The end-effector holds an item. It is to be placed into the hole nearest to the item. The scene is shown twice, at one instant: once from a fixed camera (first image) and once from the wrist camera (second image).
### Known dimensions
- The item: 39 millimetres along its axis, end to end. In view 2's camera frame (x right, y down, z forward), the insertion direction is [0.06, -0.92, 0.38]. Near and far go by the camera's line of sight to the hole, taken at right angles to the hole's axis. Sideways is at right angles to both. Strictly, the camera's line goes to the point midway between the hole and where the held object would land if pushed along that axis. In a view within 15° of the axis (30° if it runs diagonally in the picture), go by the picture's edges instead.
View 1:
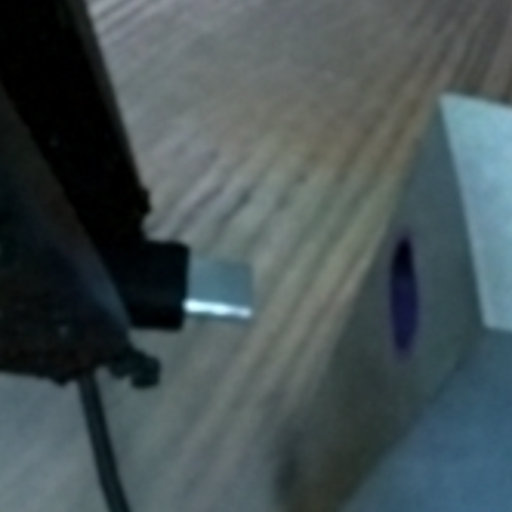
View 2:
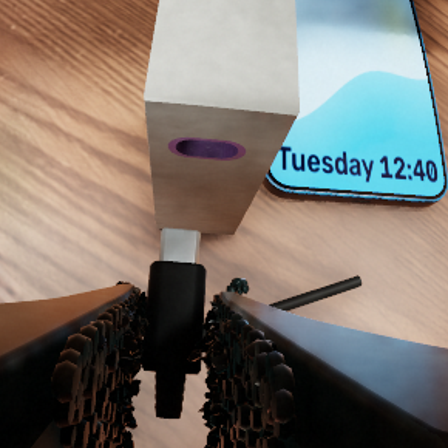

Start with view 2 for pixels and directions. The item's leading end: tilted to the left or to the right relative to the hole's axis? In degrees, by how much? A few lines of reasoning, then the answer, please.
Leading end at [181, 230]
30 mm back along its center line: [170, 373]
If it were straight, that would be at [170, 373]
The difference has a component of 0.9 px to the right
At about 5.06 px/mm, that's 0.9 / 5.06 = 0.2 mm
Its back end leans asin(0.2 / 30) = 0° that way
Answer: 0°
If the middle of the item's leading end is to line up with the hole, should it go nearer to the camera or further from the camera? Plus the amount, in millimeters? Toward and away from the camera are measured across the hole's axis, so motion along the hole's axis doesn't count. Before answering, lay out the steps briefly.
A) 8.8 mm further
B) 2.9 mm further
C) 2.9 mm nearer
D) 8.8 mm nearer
View 2: leading end at [181, 230], hole at [206, 149]
View 1: leading end at [252, 293], hole at [402, 293]
Let g be the gap along the axis, d the offset away from view 2's camera, and s the offset to the right in view 2
s ≈ -4.1 mm
In view 2 it looks 17.5 mm out along the axis: 0.91 g + 0.42 d + 0.01 s = 17.5
In view 1 it looks 2.0 mm across the axis (down is positive): 0.6 d + 0.8 s = 2.0
Solving: g = 15.2 mm, d = 8.8 mm
Answer: D
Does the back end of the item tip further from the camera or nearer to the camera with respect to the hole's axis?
nearer
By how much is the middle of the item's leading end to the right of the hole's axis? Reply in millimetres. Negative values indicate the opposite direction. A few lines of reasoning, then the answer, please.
Leading end at [181, 230], hole at [206, 149]
Gap along the axis ≈ 15.3 mm
Pushed straight in, it lands at [186, 164]
Its miss has a component of 18.9 px to the left
Scale that way ≈ 4.66 px/mm
Offset = 18.9 / 4.66 = 4.1 mm
Answer: -4.1
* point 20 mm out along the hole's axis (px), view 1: [215, 274]
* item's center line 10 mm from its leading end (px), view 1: [166, 285]
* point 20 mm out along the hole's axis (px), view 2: [200, 244]
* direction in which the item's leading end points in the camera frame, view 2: [0.05, -0.90, 0.44]
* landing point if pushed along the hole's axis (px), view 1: [379, 306]
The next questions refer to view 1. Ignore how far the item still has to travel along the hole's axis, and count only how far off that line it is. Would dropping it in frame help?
No
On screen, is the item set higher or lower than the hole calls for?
lower
